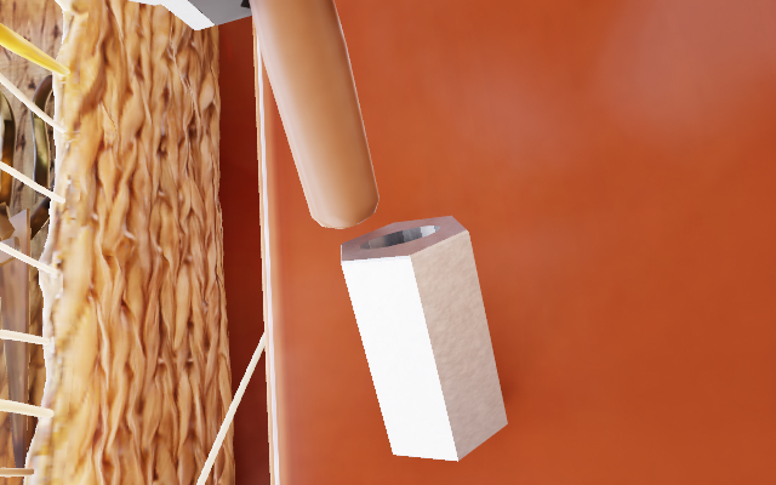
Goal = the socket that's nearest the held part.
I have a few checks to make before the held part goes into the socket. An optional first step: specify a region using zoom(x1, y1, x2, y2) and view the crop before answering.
zoom(180, 0, 510, 330)
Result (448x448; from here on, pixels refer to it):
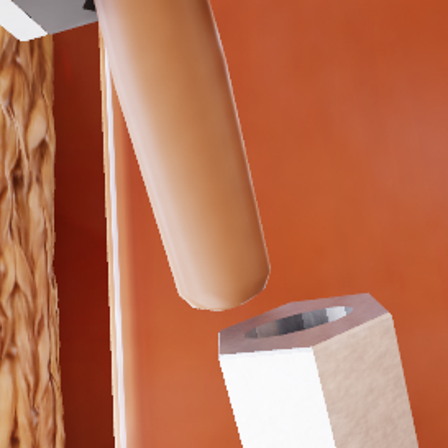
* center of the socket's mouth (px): (299, 322)
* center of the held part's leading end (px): (230, 302)
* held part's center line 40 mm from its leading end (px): (170, 69)
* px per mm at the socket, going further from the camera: 1.5
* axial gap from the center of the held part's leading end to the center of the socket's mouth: 4.3 mm
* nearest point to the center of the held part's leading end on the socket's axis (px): (293, 297)
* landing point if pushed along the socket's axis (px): (236, 325)
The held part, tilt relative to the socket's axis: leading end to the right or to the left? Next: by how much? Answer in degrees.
left, 0.2°
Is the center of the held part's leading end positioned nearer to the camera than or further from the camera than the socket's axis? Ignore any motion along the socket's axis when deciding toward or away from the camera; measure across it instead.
further
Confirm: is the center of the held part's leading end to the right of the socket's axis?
no
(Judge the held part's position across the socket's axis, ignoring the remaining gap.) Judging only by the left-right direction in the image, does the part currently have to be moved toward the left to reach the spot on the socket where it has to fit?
No
